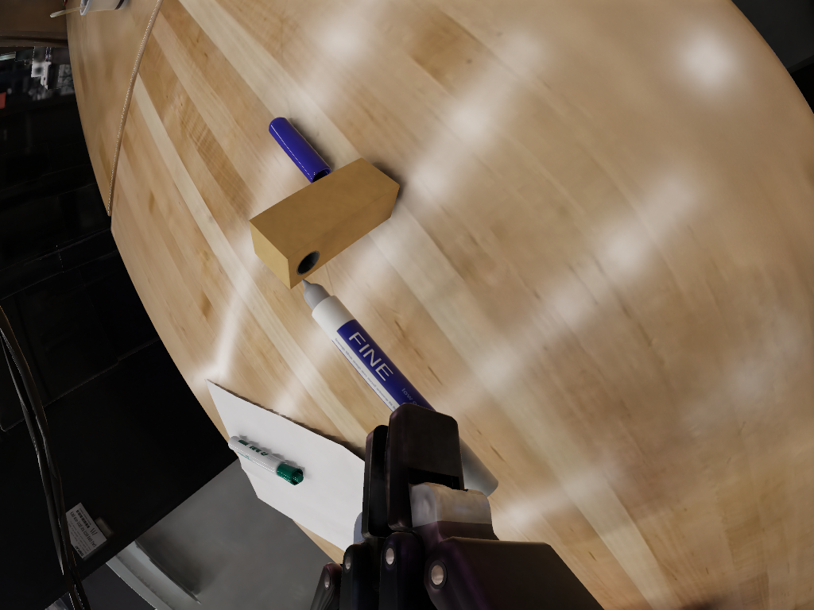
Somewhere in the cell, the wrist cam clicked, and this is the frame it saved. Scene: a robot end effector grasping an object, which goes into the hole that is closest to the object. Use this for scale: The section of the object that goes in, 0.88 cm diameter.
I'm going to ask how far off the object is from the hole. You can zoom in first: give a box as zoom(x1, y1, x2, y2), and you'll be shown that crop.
zoom(250, 220, 370, 340)
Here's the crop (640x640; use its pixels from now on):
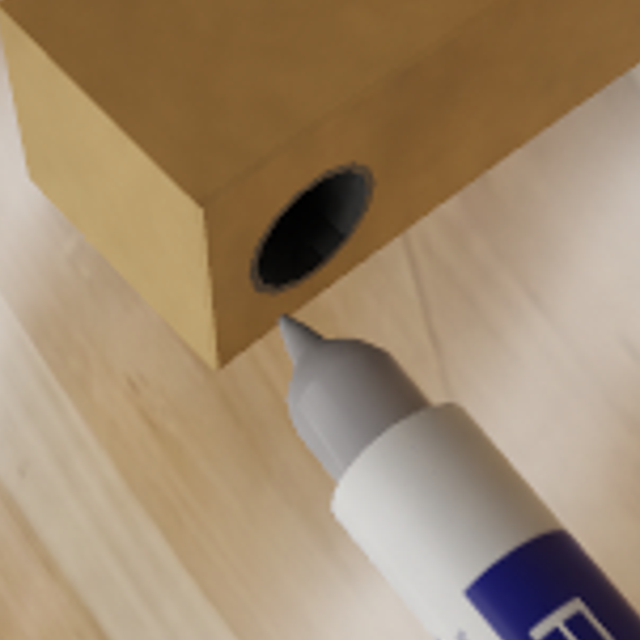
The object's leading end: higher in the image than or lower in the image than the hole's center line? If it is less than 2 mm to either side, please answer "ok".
Lower
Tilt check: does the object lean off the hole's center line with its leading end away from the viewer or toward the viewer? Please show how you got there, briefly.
If it were straight, the object would be seen about 65° from end-on
It's seen about 61° from end-on
Its tail end leans 65 - 61 = 4° toward the viewer, so its leading end points away from the viewer
=> Away
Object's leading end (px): [282, 317]
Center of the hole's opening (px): [312, 229]
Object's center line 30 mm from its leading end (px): [532, 624]
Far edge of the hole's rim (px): [334, 252]
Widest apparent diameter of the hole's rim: 145 px
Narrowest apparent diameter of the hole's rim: 63 px
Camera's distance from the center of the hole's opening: 13.9 cm
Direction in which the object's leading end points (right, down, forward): [-0.66, -0.71, 0.25]
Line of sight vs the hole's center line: 64°
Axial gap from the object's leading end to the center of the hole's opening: 3.0 mm
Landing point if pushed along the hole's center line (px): [256, 291]
